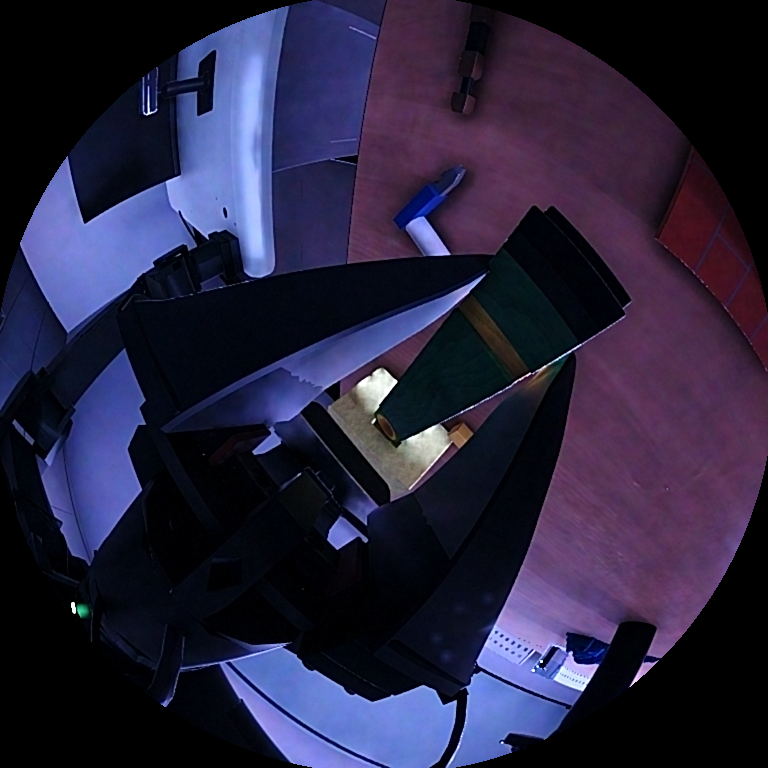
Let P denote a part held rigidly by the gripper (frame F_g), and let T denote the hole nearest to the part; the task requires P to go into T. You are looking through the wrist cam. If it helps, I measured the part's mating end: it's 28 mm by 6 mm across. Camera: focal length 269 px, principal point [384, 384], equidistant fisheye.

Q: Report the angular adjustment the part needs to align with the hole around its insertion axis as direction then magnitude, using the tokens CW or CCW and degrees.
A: CCW 8
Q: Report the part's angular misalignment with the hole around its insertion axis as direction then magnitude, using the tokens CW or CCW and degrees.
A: CW 8
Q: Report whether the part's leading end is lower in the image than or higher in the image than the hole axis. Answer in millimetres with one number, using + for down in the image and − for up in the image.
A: -1
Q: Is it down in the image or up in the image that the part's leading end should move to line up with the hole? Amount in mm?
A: Down, 1 mm
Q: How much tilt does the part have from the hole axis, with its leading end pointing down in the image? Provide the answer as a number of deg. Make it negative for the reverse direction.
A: -10
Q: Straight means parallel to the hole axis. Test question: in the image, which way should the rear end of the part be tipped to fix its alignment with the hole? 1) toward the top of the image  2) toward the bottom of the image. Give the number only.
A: 1
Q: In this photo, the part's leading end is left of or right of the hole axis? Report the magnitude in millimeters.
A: Left, 3 mm
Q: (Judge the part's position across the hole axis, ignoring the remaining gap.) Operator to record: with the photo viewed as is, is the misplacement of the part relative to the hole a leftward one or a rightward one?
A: Leftward
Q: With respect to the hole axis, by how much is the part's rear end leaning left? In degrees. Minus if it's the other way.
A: 1
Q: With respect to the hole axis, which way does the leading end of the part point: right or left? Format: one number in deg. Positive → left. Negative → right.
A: -1
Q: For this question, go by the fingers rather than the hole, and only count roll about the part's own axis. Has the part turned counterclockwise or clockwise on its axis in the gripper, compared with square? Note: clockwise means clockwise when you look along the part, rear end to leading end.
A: Clockwise
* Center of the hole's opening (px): [386, 432]
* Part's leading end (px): [385, 428]
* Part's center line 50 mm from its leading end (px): [404, 413]
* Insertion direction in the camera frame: [-0.25, 0.49, 0.84]
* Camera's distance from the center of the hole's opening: 21.5 cm
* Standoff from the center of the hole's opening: 7 mm
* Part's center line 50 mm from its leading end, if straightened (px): [405, 400]
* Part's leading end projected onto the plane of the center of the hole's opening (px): [382, 431]
